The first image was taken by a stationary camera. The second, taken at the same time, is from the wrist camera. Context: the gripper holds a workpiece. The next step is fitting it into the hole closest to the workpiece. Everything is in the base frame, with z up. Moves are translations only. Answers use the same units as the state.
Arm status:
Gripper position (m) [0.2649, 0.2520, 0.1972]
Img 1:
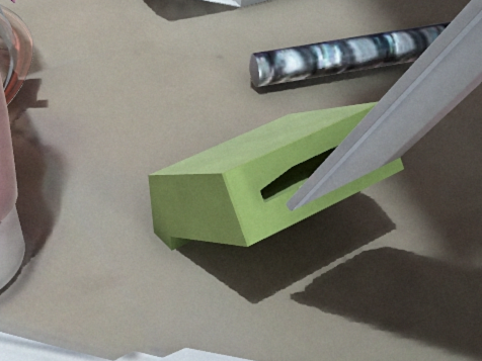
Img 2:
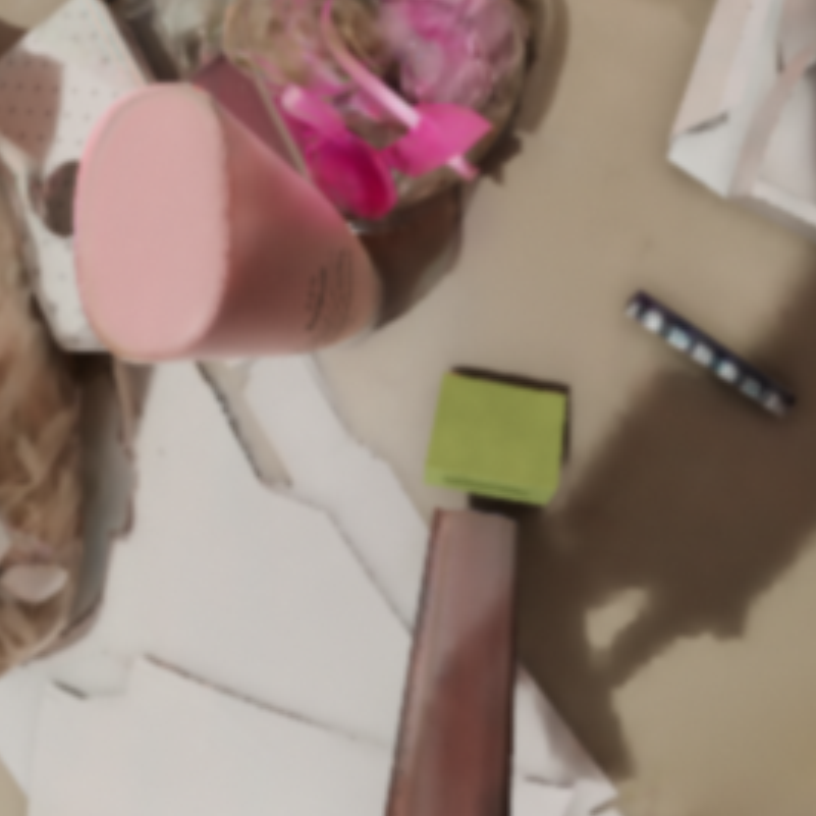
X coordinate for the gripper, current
0.2649

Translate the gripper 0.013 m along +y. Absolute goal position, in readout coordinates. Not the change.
[0.2649, 0.2650, 0.1972]
